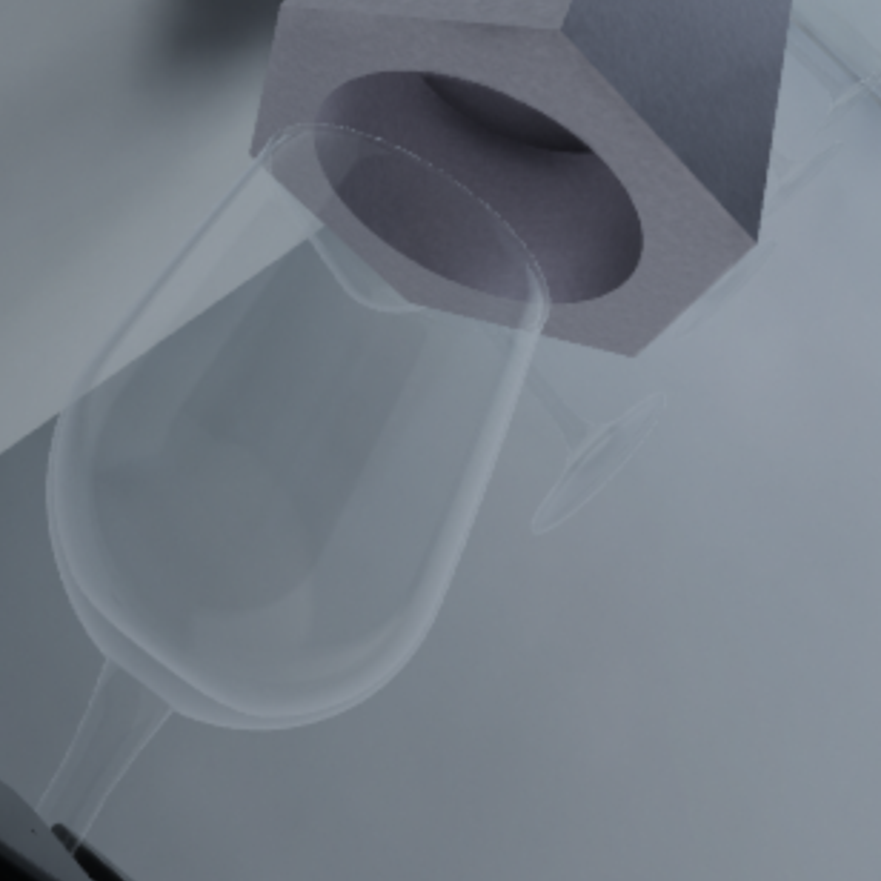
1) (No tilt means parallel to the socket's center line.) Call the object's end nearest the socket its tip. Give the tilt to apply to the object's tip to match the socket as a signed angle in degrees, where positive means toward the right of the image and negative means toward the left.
-5°
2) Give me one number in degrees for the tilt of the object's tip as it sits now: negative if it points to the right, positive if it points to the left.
-5°
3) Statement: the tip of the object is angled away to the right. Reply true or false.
true
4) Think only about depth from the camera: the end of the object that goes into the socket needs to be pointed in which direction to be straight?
Away from the camera
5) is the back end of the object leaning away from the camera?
yes
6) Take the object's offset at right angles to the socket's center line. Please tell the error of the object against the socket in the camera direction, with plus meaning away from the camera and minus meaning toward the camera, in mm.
+4.8 mm
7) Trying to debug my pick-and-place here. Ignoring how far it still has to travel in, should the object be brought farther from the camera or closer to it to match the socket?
Closer
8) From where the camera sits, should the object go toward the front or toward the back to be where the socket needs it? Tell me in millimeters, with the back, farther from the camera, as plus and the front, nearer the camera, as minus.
-4.8 mm
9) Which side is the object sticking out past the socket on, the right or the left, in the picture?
left
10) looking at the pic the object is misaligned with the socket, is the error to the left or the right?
to the left
